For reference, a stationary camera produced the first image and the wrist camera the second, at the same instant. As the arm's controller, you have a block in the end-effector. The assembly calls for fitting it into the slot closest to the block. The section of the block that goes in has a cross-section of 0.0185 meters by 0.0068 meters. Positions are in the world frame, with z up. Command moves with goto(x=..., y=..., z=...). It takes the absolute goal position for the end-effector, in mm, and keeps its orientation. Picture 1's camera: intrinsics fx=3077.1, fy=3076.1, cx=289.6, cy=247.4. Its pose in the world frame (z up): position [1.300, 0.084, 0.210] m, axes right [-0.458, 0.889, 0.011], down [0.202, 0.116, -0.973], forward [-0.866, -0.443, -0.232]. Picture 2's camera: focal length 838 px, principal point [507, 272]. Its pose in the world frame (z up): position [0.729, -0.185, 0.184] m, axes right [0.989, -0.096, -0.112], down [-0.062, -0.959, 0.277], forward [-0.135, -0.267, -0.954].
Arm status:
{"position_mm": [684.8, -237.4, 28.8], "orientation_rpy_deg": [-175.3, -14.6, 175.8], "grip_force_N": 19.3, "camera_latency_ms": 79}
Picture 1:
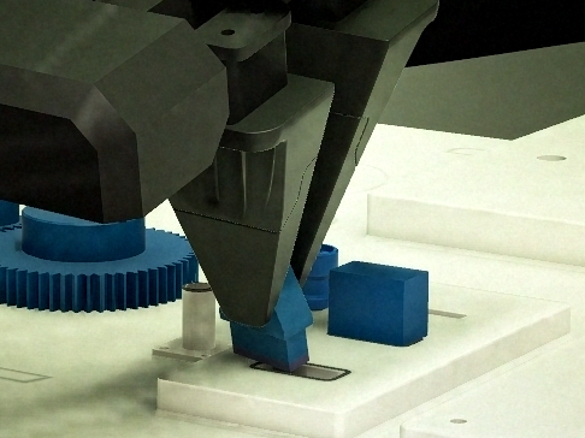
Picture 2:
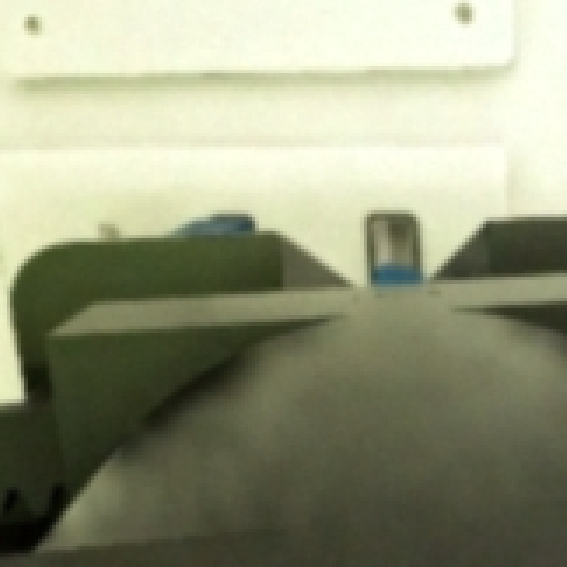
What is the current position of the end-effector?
[684.8, -237.4, 28.8]
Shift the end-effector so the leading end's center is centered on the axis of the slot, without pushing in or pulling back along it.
goto(x=685.9, y=-229.2, z=28.8)
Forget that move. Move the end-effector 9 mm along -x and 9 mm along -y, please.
goto(x=675.8, y=-246.4, z=28.8)
